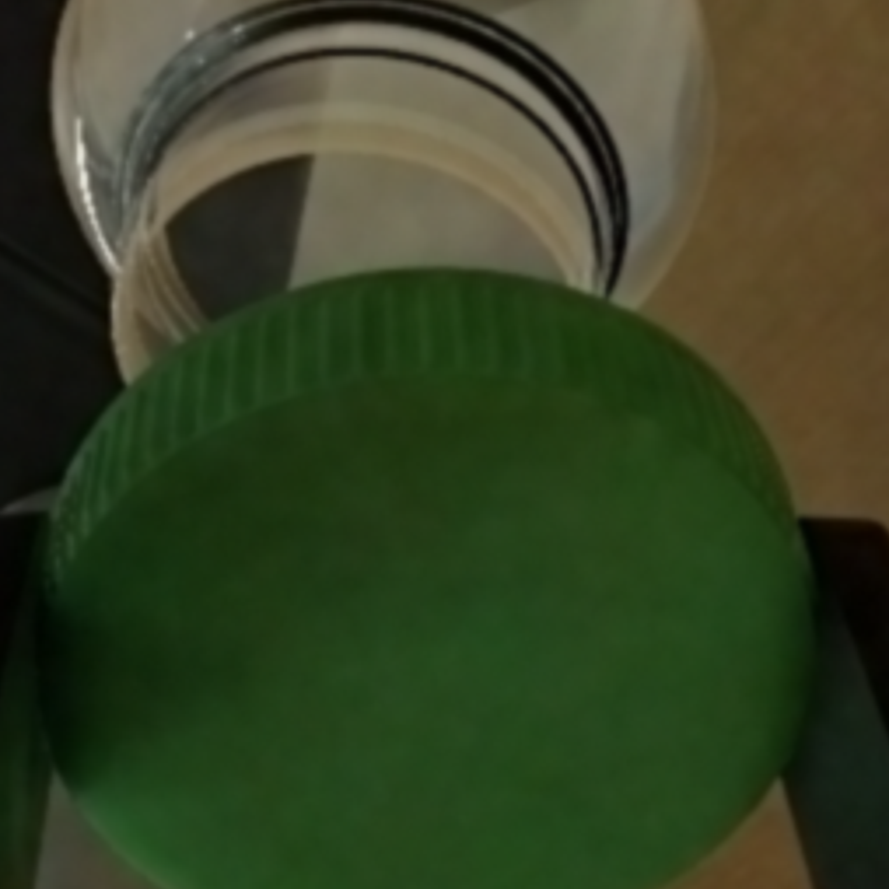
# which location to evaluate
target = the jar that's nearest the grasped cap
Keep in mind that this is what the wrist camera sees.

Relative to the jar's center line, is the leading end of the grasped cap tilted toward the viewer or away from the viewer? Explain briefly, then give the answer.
If it were straight, the grasped cap would be seen about 46° from end-on
It's seen about 42° from end-on
Its rear end leans 46 - 42 = 4° toward the viewer, so its leading end points away from the viewer
Answer: away
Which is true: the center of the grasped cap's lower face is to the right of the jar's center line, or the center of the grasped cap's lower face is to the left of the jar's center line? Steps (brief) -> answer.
Leading end at (425, 588), jar at (353, 348)
Gap along the axis ≈ 33.9 mm
Pushed straight on, it lands at (441, 328)
Its miss has a component of 86.0 px to the right
Scale that way ≈ 10.25 px/mm
Offset = 86.0 / 10.25 = 8.4 mm
Answer: right
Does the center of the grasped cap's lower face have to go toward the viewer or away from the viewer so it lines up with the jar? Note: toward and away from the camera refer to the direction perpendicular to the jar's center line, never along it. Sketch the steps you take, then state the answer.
Leading end at (425, 588), jar at (353, 348)
Gap along the axis ≈ 33.9 mm
Pushed straight on, it lands at (441, 328)
Its miss has a component of 28.3 px toward the viewer
Scale that way ≈ 8.13 px/mm
Offset = 28.3 / 8.13 = 3.5 mm
Answer: away
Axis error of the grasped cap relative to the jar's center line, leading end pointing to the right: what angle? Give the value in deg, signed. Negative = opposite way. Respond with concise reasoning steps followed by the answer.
Leading end at (425, 588)
10 mm back along its center line: (430, 680)
If it were straight, that would be at (418, 687)
The difference has a component of 10.9 px to the right
At about 13.42 px/mm, that's 10.9 / 13.42 = 0.8 mm
Its rear end leans asin(0.8 / 10) = 5° that way, so its leading end points to the left
Answer: -5
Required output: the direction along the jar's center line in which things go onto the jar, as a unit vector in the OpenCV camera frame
[0.03, -0.53, 0.85]
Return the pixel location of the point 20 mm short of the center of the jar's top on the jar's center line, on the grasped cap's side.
(334, 489)
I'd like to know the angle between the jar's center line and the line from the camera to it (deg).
38°
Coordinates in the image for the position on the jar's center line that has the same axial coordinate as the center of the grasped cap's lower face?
(318, 609)
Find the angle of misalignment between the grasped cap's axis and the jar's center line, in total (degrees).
7°
